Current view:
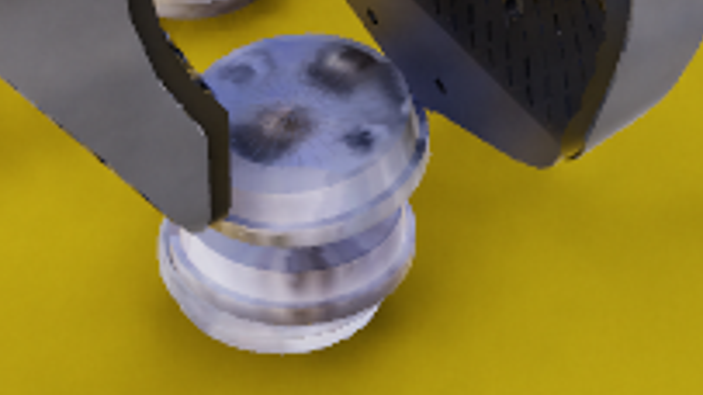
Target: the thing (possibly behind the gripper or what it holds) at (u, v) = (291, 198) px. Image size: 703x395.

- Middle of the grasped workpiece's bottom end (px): (300, 157)
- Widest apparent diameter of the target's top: 222 px
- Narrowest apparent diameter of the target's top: 141 px
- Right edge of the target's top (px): (404, 200)
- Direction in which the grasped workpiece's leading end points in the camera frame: [0.17, 0.69, 0.70]
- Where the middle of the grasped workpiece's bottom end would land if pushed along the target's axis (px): (299, 215)

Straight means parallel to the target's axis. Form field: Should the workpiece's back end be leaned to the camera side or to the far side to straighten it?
The back end should be leaned 6° to the far side.

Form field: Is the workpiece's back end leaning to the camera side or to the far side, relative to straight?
The back end leans 6° to the camera side.

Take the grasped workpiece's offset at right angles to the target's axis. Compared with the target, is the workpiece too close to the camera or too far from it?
Too close

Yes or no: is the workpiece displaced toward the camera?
Yes

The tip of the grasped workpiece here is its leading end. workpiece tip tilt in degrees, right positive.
7

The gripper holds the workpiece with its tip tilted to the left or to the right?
The tip is tilted to the right.
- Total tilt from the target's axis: 9°
